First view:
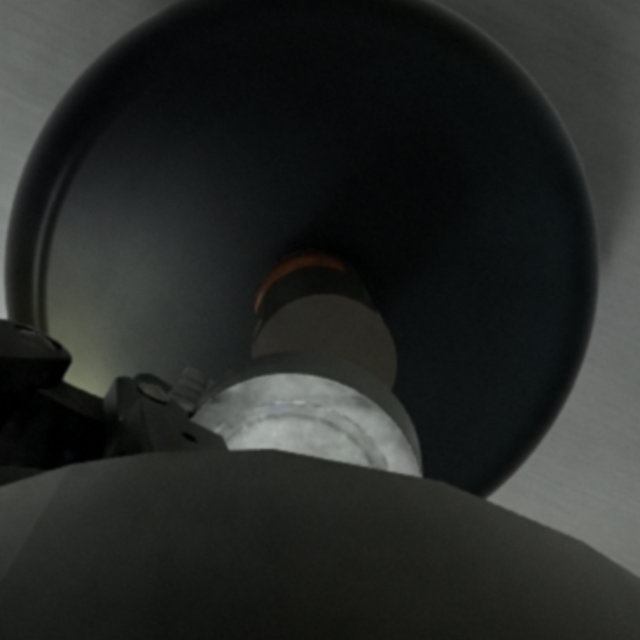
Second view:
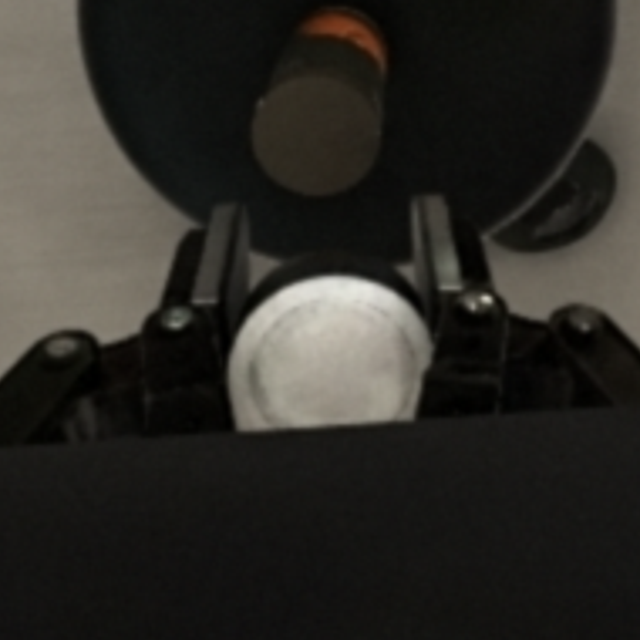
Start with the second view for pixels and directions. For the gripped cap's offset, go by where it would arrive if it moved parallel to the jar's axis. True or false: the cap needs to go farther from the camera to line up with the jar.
False
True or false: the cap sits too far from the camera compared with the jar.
True
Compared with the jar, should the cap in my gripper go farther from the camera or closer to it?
It should go closer to the camera.
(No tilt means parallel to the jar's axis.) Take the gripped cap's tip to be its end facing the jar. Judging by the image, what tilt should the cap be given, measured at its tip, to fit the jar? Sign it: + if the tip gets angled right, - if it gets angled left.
3°
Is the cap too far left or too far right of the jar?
right
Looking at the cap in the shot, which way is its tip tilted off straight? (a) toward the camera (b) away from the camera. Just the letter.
b
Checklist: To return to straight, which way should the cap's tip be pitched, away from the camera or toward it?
The tip should be pitched 6° toward the camera.
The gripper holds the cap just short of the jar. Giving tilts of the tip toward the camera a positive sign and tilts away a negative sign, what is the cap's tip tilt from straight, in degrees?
-6°
